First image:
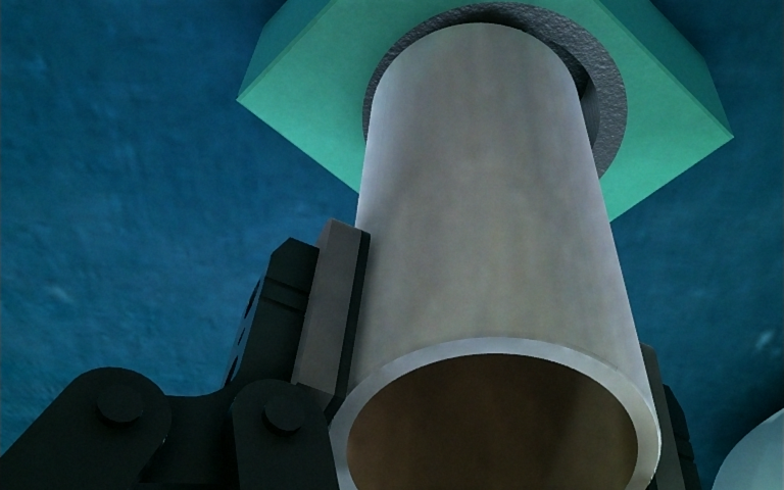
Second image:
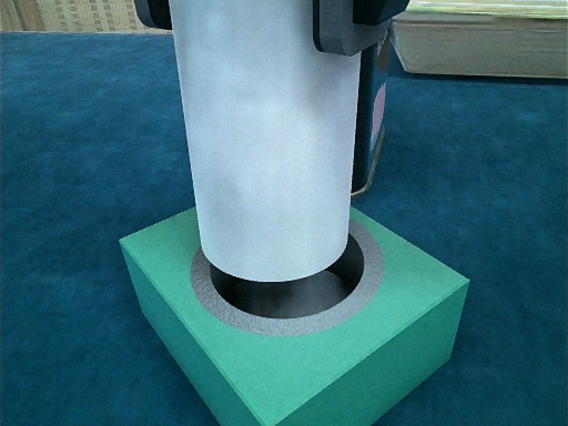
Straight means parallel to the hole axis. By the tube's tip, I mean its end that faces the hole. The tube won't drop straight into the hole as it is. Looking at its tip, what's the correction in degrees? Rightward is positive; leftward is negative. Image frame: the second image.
+2°

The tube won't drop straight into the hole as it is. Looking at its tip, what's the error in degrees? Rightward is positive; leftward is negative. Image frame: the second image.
-2°

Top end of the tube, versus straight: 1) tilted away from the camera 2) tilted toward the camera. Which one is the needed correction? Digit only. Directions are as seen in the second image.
2

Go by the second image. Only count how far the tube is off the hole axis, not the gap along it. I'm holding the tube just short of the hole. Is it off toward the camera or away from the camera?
It's off away from the camera.

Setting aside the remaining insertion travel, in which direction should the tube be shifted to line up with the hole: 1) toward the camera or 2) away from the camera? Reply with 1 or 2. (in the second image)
1

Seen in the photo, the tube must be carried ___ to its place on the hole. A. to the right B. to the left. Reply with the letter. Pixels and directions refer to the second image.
A

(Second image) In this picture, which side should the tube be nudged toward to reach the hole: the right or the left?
It should be nudged toward the right.

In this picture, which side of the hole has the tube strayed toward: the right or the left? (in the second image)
It has strayed toward the left.
